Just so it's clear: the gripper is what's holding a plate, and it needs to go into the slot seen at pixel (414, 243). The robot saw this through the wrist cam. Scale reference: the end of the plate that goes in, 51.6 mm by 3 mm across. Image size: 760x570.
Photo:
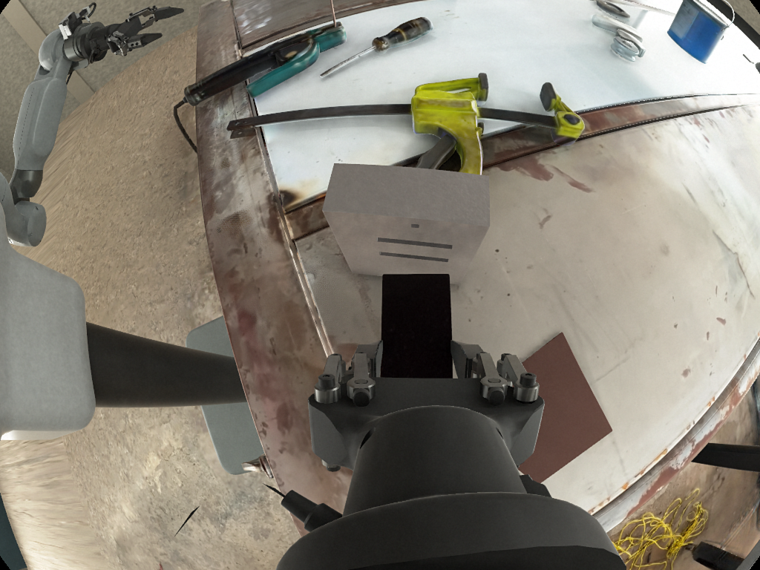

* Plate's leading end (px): [416, 274]
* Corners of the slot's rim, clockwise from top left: [375, 237], [453, 245], [451, 249], [376, 241]
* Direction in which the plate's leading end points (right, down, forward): [0.02, -0.95, 0.31]
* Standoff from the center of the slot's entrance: 16 mm
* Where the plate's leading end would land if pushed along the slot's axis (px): [418, 254]
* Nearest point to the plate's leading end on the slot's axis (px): [412, 264]
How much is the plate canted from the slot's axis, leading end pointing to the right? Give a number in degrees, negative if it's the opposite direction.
-7
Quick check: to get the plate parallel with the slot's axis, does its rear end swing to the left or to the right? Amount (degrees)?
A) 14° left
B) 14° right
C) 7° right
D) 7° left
D
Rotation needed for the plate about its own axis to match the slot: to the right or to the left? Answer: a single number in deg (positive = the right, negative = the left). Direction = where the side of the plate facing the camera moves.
0
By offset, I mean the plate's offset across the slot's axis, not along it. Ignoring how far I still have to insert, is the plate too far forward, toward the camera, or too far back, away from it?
It's too far back.
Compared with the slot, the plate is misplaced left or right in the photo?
Right
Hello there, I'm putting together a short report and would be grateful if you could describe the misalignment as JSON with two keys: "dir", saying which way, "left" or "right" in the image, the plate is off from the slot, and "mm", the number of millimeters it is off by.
{"dir": "right", "mm": 4}
